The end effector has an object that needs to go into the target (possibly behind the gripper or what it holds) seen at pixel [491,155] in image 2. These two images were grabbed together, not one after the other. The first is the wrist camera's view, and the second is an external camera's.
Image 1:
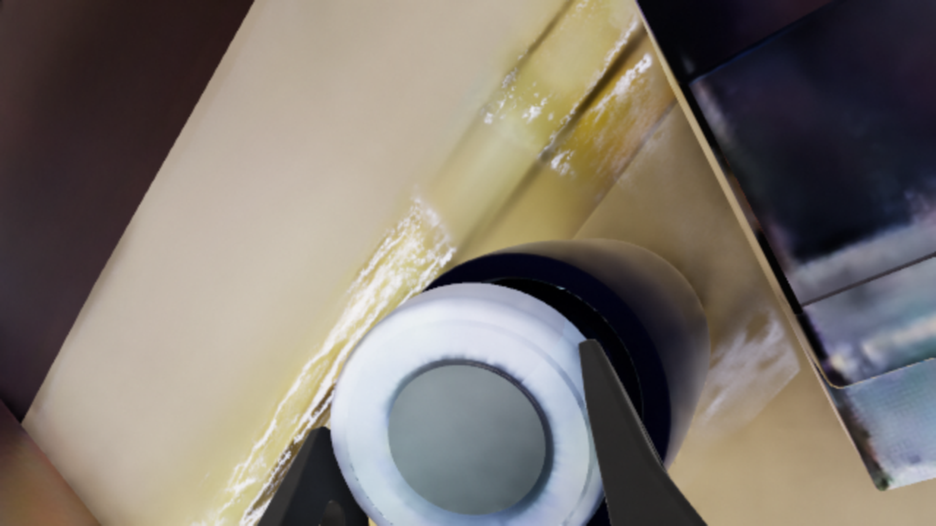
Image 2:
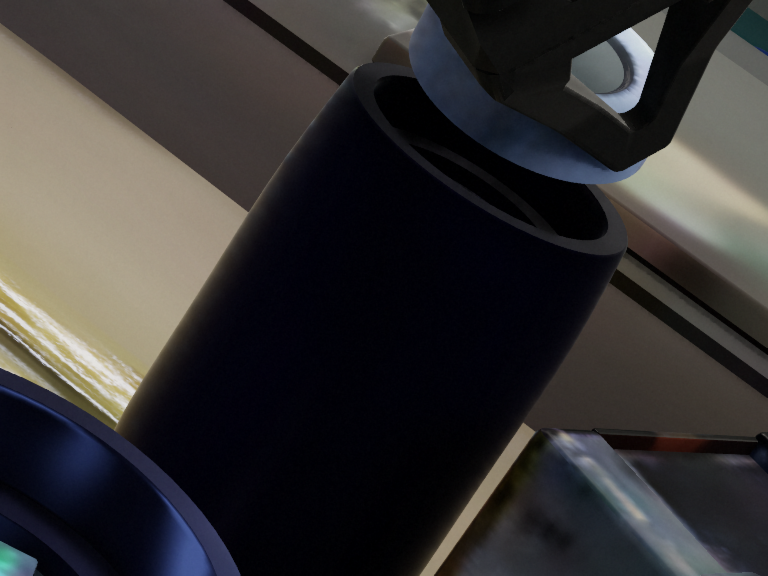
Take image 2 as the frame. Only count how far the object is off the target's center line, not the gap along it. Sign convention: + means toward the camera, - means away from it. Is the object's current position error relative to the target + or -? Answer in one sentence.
The error is -.

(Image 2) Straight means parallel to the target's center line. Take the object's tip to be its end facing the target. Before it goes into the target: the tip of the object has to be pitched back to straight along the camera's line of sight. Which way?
Toward the lens

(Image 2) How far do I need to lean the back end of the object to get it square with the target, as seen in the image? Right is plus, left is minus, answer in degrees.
3°
